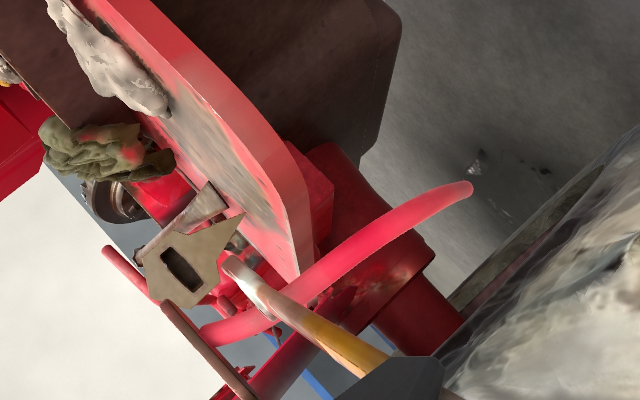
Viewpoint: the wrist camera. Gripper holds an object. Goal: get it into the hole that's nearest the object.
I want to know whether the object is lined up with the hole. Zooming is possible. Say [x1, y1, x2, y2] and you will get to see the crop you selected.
[90, 150, 340, 400]
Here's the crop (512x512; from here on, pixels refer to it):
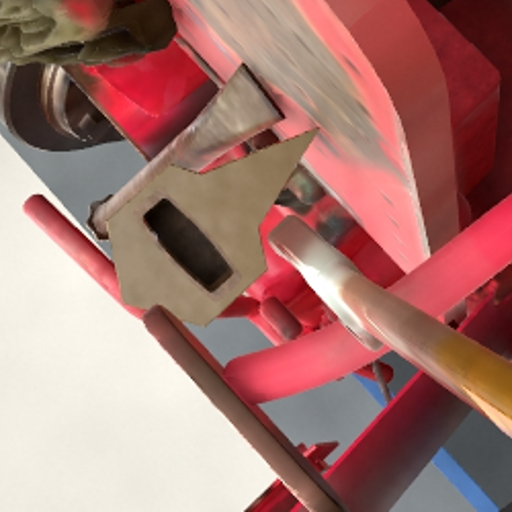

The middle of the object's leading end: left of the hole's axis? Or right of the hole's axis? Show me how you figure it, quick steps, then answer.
Leading end at (319, 274), hole at (187, 245)
Gap along the axis ≈ 216.2 mm
Pushed straight in, it lands at (255, 233)
Its miss has a component of 68.0 px right
Scale that way ≈ 2.61 px/mm
Offset = 68.0 / 2.61 = 26.1 mm
Answer: right

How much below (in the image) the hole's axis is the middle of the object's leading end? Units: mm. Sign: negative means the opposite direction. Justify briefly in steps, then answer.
Leading end at (319, 274), hole at (187, 245)
Gap along the axis ≈ 216.2 mm
Pushed straight in, it lands at (255, 233)
Its miss has a component of 11.5 px up in the image
Scale that way ≈ 2.58 px/mm
Offset = 11.5 / 2.58 = 4.5 mm
Answer: -4.5

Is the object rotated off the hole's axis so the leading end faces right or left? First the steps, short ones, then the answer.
Leading end at (319, 274)
50 mm back along its center line: (372, 308)
If it were straight, that would be at (350, 294)
The difference has a component of 23.2 px right
At about 5.2 px/mm, that's 23.2 / 5.2 = 4.5 mm
Its back end leans asin(4.5 / 50) = 5° that way, so its leading end points left
Answer: left

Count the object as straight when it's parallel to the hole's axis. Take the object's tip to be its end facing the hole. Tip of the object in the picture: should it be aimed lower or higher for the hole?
lower

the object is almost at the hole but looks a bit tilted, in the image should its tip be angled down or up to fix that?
its tip should be angled down.

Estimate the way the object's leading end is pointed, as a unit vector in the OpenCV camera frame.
[-0.32, 0.00, 0.95]

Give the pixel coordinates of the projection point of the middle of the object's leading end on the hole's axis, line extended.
(203, 296)
